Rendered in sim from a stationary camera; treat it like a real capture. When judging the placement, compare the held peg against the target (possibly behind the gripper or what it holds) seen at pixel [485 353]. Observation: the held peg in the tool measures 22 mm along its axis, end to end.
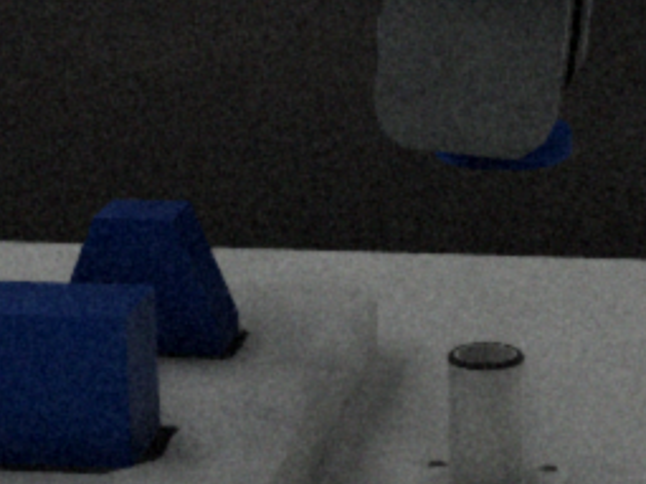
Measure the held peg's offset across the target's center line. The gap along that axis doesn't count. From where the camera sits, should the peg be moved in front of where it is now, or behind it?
behind
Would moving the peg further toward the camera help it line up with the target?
No
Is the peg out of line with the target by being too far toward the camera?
Yes
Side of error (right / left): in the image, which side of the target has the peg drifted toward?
Right
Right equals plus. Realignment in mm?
-1.9 mm
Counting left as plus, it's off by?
-1.9 mm
